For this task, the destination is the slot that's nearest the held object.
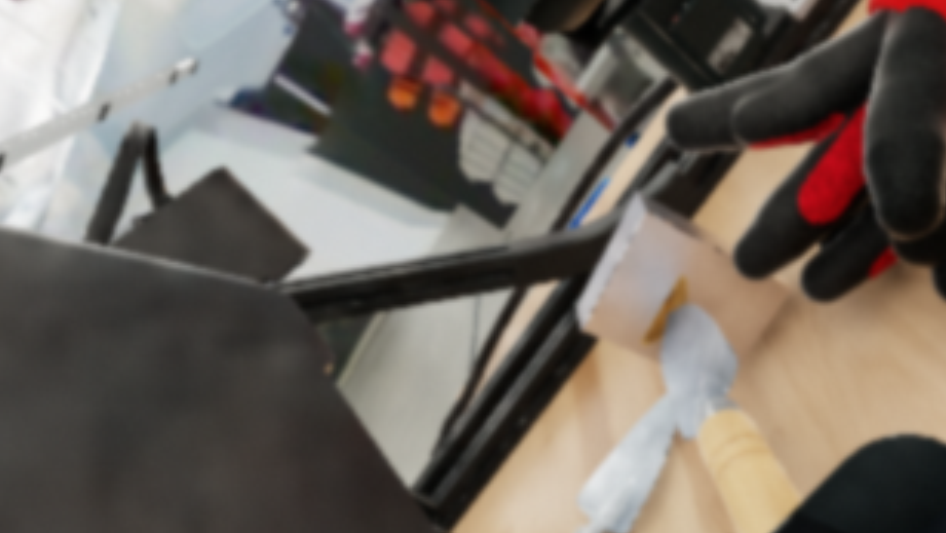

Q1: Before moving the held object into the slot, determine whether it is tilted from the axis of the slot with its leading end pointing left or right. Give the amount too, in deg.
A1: Left, 3 degrees

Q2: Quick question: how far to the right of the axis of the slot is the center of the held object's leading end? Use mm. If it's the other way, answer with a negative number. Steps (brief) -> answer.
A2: Leading end at (668, 313), slot at (670, 314)
Gap along the axis ≈ 2.0 mm
Pushed straight in, it lands at (667, 311)
Its miss has a component of 1.0 px left
Scale that way ≈ 2.62 px/mm
Offset = 1.0 / 2.62 = 0.4 mm
Final answer: -0.4

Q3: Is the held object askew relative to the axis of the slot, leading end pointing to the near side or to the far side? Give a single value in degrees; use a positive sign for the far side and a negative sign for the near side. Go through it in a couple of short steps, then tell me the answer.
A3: If it were straight, the held object would be seen about 28° from end-on
It's seen about 27° from end-on
Its back end leans 28 - 27 = 1° to the near side, so its leading end points to the far side
Final answer: 1

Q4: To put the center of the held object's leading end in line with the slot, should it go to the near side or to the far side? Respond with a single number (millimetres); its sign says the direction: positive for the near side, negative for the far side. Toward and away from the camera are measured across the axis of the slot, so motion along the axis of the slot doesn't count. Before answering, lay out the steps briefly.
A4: Leading end at (668, 313), slot at (670, 314)
Gap along the axis ≈ 2.0 mm
Pushed straight in, it lands at (667, 311)
Its miss has a component of 4.0 px to the near side
Scale that way ≈ 2.36 px/mm
Offset = 4.0 / 2.36 = 1.7 mm
Final answer: -1.7
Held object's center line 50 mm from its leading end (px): (703, 377)
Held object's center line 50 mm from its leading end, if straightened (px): (698, 383)
